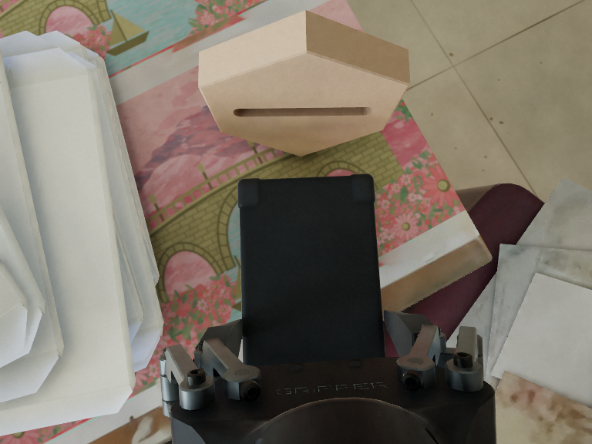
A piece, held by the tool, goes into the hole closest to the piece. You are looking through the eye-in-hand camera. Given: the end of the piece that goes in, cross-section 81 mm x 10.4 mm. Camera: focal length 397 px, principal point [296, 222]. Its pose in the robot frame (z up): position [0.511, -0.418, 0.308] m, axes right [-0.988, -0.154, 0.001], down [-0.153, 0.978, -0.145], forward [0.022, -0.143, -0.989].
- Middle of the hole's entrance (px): [303, 112]
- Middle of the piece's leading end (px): [305, 176]
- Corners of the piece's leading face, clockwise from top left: [238, 177], [372, 171], [369, 175], [240, 180]
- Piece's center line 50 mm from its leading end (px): [309, 260]
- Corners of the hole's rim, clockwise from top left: [231, 108], [374, 106], [370, 115], [234, 116]
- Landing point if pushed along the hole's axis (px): [304, 117]

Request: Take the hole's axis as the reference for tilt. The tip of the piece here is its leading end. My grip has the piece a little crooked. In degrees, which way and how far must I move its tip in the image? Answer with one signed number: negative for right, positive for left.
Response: -2°

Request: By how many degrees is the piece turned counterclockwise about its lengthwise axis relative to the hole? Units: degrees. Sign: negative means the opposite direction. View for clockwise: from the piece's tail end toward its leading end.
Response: 0

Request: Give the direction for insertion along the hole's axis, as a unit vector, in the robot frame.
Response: [0.17, -0.99, 0.00]

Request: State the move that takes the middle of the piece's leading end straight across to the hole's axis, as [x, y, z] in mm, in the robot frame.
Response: [0.7, 0.1, 8.3]

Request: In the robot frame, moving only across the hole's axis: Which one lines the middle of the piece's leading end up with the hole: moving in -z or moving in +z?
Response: +z

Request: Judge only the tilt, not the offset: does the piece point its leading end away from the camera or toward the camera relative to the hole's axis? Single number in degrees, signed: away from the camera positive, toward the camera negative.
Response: 0

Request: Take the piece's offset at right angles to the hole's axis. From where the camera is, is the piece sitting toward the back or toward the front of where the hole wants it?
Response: back

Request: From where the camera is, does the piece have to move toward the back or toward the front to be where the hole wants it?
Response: front

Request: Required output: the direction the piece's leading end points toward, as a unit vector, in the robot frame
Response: [0.20, -0.98, -0.01]

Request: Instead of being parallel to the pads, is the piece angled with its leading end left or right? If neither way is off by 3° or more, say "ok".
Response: ok

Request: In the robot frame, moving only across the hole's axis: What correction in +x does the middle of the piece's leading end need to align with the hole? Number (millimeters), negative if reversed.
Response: 0.7
